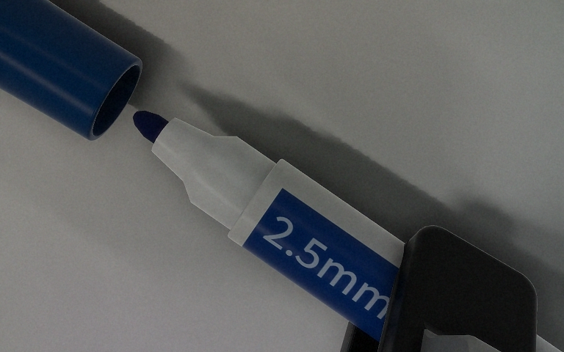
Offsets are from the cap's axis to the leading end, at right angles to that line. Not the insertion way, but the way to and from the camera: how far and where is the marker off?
3 mm too close to the camera

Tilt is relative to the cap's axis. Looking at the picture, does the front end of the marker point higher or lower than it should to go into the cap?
higher

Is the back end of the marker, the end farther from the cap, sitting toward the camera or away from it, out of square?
Toward the camera
